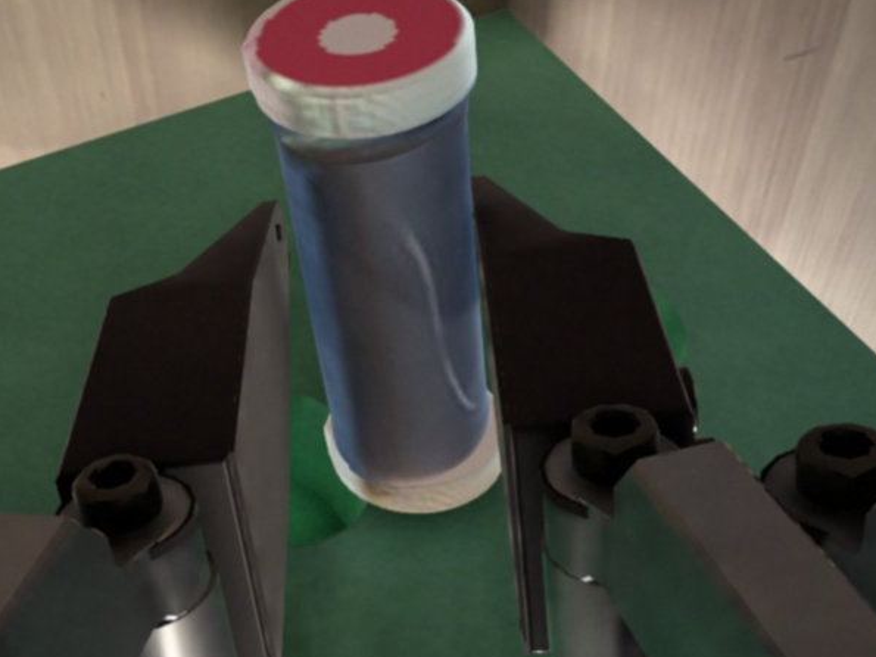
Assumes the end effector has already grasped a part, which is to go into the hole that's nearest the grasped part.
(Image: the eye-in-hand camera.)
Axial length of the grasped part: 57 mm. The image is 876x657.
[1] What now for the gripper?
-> Tilt the part's rear end 11.3° right and 4.8° toward the camera, pivoting on its leading end. Move the part 16.5 mm left and 2.2 mm away from the camera. Then guide it straight in.
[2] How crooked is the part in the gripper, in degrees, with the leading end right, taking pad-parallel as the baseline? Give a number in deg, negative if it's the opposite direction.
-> -1.5
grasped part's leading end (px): (418,452)
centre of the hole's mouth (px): (277,467)
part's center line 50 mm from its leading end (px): (380,86)
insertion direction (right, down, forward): [-0.08, 0.64, 0.77]
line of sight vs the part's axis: 42.4°
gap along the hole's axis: 9.8 mm
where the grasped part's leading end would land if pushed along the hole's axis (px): (408,499)
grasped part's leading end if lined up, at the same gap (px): (281,418)
